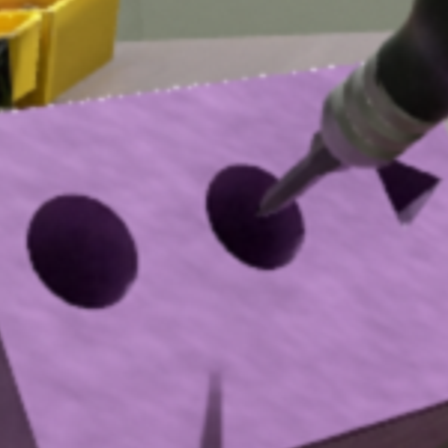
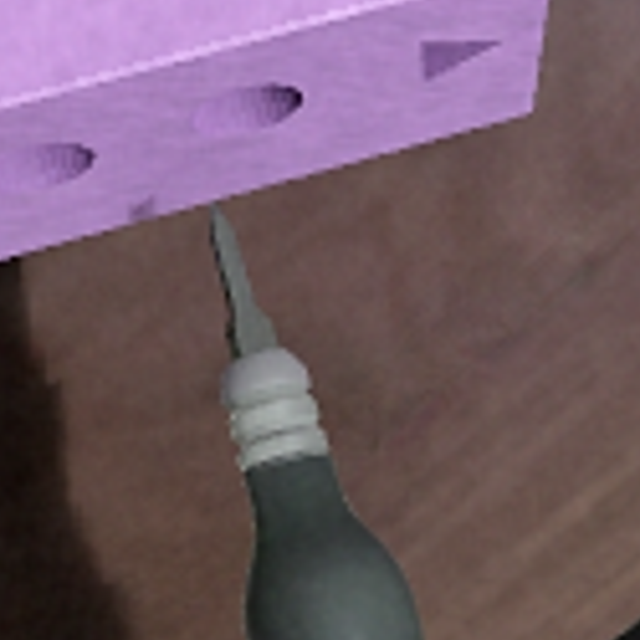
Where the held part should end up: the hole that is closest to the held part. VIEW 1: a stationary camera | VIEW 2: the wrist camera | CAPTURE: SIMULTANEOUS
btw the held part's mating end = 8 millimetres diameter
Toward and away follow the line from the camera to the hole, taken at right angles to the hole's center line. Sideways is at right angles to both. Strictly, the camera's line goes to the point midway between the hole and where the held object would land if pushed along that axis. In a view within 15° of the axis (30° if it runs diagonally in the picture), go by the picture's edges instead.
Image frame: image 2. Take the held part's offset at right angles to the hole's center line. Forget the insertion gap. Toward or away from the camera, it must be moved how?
Toward the camera

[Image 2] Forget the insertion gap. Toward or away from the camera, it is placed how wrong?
Too far away from the camera

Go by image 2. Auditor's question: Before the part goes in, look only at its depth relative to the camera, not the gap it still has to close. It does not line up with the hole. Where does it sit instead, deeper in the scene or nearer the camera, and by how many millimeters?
Deeper in the scene, 2.4 mm

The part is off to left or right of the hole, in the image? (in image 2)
Left

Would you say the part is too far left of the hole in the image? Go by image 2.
Yes

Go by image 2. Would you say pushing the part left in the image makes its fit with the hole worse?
Yes
